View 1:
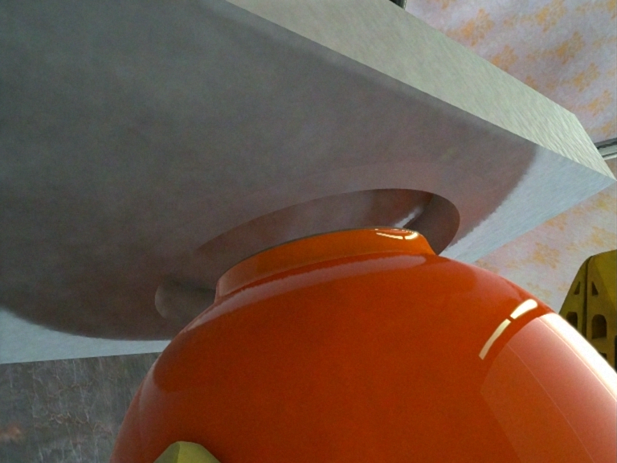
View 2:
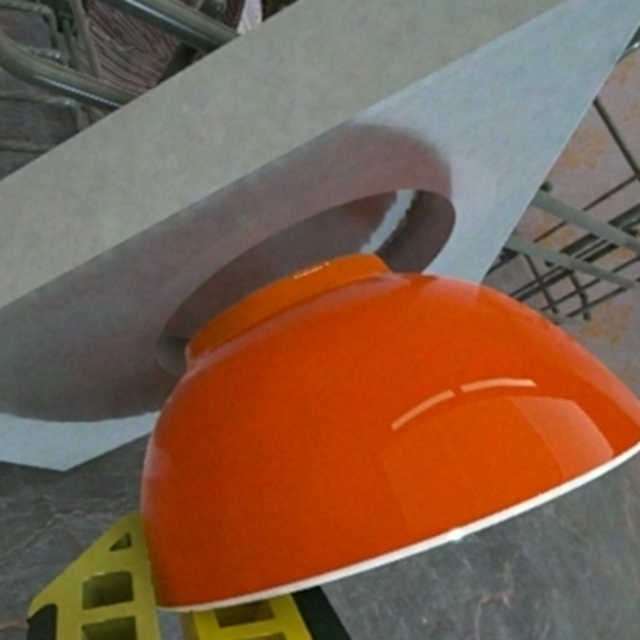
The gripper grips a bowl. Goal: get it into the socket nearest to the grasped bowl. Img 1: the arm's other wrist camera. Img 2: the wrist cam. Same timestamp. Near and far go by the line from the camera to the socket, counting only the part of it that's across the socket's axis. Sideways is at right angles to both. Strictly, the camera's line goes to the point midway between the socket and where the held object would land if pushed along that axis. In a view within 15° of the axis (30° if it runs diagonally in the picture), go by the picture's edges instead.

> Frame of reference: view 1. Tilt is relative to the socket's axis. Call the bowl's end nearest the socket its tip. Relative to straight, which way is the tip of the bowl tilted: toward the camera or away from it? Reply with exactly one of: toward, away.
toward

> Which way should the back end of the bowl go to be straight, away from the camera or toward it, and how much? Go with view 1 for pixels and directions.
Toward the camera, 4 degrees.

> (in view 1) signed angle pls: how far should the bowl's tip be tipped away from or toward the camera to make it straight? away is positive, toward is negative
+4°

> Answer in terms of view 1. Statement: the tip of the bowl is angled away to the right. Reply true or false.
true

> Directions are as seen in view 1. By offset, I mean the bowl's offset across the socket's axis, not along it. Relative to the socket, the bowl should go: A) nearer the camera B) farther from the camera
B

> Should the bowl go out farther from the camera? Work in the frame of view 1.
Yes

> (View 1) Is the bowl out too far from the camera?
No

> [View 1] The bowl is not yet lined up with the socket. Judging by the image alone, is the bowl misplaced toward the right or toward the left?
Toward the right

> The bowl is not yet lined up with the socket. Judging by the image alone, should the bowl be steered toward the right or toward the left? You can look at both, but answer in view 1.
Toward the left
